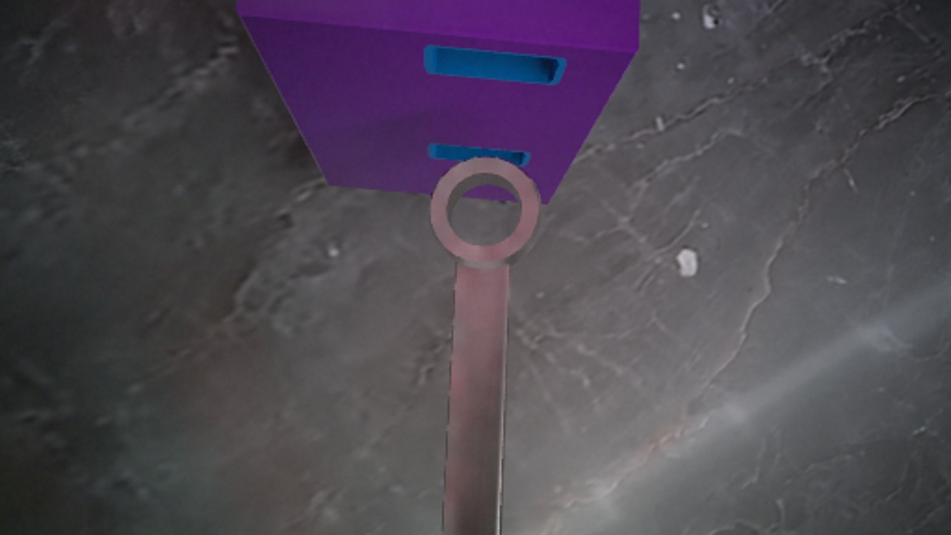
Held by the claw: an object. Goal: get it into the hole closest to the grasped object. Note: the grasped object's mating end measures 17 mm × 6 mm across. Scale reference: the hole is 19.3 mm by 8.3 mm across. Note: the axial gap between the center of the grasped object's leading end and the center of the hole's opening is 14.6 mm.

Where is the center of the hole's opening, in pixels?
x=493, y=66

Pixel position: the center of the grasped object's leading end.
x=487, y=160

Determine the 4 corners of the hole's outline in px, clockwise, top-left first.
x=431, y=47, x=560, y=59, x=551, y=83, x=431, y=72

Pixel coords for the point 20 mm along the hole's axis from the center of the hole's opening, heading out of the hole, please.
x=484, y=190

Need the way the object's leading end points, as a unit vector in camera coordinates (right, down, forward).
[0.04, -0.98, 0.17]

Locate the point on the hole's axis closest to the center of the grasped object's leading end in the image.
x=487, y=156

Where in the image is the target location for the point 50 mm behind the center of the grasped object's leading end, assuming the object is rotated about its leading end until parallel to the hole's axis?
x=462, y=500

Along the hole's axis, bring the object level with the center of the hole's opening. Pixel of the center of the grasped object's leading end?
x=494, y=71

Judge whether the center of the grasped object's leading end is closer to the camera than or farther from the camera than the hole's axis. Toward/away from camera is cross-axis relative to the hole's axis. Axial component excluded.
Farther

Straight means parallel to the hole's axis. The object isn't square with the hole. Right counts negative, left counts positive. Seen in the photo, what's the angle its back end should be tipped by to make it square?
2°

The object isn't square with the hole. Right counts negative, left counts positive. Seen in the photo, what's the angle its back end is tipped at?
-2°

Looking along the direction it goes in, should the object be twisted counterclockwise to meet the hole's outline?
No.

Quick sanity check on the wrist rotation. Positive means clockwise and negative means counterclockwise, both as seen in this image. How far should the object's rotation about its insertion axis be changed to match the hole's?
9°

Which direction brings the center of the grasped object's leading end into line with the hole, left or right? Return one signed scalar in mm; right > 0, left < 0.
-0.2
